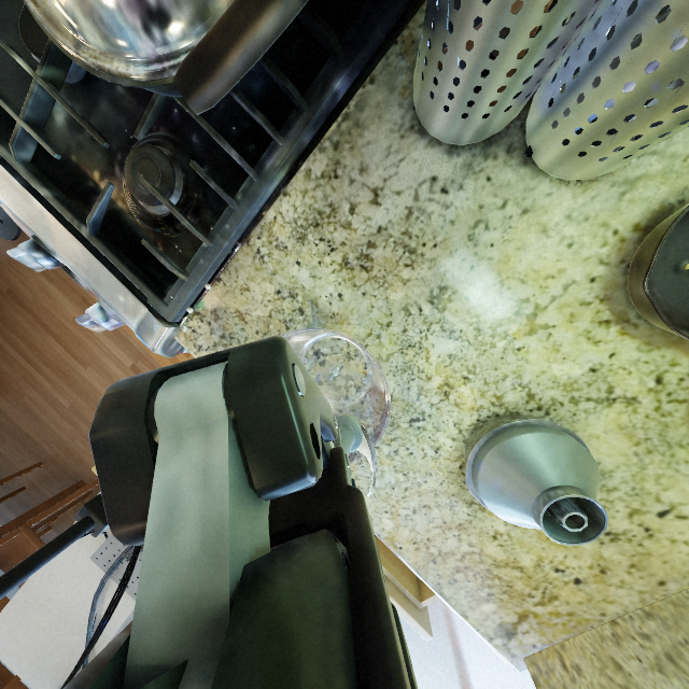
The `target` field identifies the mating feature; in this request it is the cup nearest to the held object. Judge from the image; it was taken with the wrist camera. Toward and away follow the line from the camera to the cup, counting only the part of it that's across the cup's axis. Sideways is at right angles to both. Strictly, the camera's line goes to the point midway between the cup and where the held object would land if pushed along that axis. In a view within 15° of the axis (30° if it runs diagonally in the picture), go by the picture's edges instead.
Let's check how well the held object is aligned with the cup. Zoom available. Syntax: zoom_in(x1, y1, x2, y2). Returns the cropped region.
zoom_in(90, 269, 510, 689)
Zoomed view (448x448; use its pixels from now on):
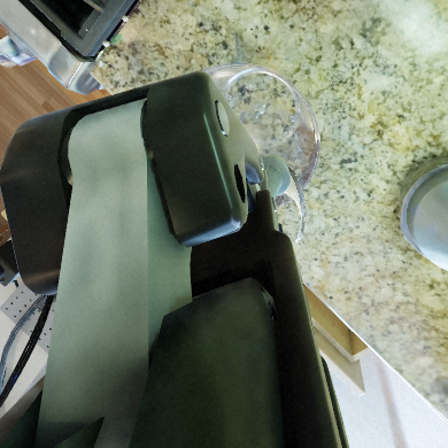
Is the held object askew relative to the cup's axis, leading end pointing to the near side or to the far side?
far side
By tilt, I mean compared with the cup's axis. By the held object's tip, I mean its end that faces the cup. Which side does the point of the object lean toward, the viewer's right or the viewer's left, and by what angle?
The viewer's right, 6°
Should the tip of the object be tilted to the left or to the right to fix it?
The tip should be tilted to the left.
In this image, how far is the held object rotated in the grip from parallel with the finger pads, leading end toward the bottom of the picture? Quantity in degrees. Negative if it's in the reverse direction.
-1
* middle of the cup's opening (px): (239, 141)
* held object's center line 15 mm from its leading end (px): (269, 180)
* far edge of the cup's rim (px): (215, 203)
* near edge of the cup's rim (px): (266, 70)
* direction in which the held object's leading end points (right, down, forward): [0.20, -0.03, 0.98]
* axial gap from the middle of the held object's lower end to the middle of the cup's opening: 17.0 mm
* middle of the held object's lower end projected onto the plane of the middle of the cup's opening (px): (276, 159)
